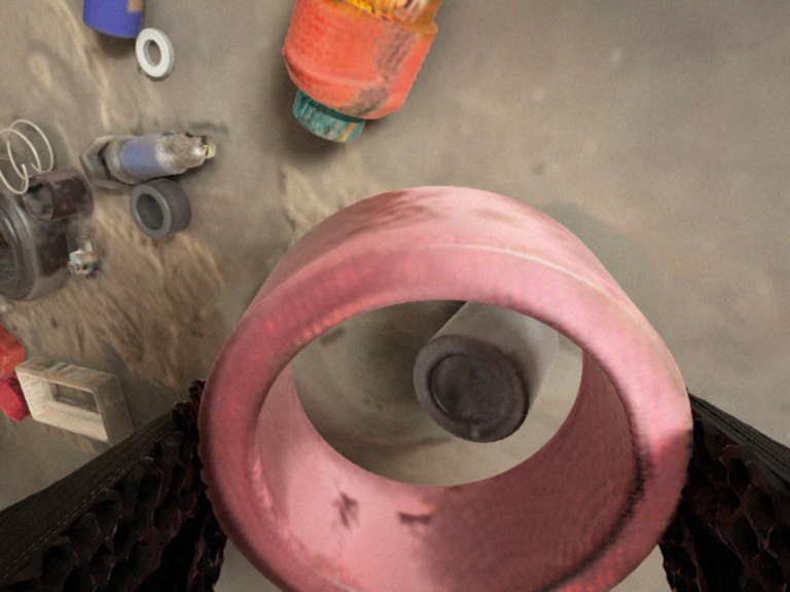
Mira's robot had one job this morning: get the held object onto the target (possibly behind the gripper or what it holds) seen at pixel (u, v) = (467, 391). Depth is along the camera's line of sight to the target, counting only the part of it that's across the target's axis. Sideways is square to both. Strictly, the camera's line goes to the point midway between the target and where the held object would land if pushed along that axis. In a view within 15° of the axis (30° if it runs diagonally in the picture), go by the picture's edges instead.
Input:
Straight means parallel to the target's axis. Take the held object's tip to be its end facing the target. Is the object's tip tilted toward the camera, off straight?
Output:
No.
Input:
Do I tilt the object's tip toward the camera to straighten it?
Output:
Yes.
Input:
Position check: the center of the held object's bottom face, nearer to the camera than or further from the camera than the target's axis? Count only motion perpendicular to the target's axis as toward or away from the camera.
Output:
nearer
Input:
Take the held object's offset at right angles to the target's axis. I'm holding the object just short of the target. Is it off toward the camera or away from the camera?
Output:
It's off toward the camera.
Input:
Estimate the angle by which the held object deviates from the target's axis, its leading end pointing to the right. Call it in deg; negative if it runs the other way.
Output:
-21
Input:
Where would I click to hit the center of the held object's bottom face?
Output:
(435, 370)
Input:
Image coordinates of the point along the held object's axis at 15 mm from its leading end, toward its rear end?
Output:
(437, 417)
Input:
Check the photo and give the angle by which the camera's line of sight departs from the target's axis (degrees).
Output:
37°
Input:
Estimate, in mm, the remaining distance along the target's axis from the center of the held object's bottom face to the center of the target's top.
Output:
19 mm
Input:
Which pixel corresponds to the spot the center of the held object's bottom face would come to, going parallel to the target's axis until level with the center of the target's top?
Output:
(470, 329)
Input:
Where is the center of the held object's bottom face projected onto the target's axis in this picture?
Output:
(433, 438)
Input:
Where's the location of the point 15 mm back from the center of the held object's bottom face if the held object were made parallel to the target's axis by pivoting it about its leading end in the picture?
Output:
(399, 412)
